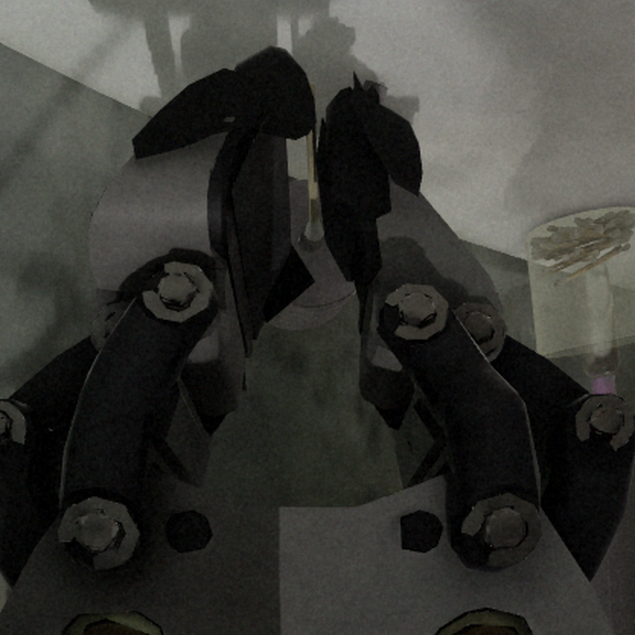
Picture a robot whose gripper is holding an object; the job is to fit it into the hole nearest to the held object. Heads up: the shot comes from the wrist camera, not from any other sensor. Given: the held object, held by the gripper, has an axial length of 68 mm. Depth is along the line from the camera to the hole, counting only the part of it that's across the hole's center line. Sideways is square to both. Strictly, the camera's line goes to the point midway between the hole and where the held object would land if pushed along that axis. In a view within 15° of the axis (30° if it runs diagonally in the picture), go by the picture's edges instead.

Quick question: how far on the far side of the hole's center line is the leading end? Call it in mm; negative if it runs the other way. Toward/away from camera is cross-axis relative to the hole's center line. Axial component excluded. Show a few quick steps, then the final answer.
Leading end at (314, 240), hole at (309, 241)
Gap along the axis ≈ 18.8 mm
Pushed straight in, it lands at (308, 257)
Its miss has a component of 15.7 px nearer to the camera
Scale that way ≈ 3.29 px/mm
Offset = 15.7 / 3.29 = 4.8 mm
Answer: -4.8

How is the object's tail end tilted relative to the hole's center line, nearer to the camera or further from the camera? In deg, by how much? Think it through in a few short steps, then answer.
If it were straight, the object would be seen about 16° from end-on
It's seen about 24° from end-on
Its tail end leans 24 - 16 = 8° further from the camera, so its leading end points nearer to the camera
Answer: 8° further

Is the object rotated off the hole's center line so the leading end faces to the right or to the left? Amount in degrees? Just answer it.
9° right

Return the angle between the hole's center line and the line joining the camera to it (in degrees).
16

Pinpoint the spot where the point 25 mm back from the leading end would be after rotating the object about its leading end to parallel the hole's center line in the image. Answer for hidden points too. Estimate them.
(325, 213)
